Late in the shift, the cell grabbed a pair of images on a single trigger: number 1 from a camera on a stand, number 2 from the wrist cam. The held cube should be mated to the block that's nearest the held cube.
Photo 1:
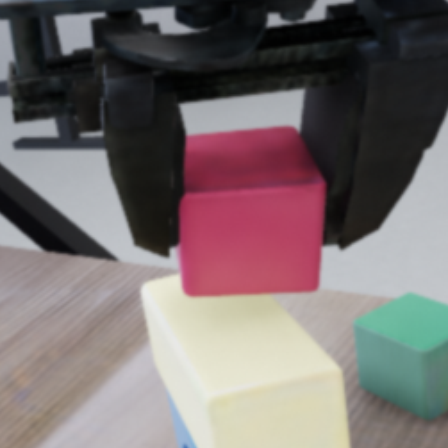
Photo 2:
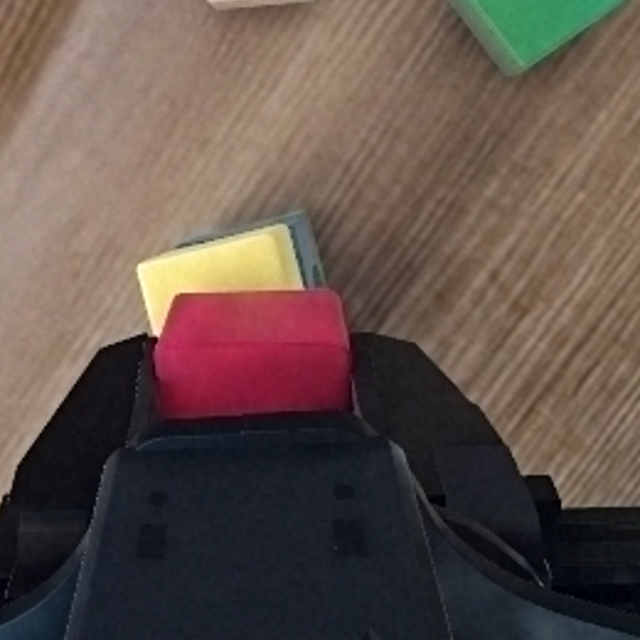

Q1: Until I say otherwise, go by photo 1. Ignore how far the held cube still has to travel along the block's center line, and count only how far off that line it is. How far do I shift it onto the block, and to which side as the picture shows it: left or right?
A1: 5.5 mm to the left
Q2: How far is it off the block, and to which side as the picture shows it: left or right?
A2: 5.5 mm to the right
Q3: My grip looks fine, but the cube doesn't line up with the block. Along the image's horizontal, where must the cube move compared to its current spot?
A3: To the left of it.
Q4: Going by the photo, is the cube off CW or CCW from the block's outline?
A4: It's off 12° CW.
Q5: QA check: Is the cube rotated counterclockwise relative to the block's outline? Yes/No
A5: No
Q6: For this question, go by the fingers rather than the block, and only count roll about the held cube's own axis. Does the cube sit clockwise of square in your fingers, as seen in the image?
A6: Yes
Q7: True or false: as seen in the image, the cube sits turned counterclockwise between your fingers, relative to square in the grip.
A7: False
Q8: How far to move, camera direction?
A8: 8.3 mm toward the camera.
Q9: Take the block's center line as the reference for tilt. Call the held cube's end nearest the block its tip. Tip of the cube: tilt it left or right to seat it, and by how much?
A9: Right by 7°
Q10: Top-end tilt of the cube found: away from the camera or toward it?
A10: The top end is tilted 10° toward the camera.
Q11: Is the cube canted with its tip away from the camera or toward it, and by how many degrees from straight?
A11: Tip away from the camera, 10°
